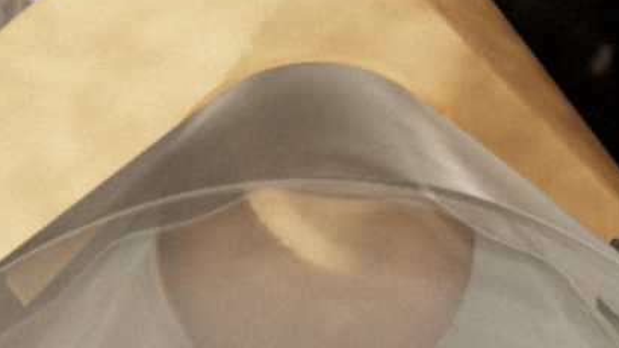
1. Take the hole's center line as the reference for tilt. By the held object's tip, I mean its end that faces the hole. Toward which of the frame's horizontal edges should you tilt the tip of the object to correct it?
Toward the bottom edge
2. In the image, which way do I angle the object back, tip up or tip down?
Tip down
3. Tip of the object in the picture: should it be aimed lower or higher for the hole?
lower
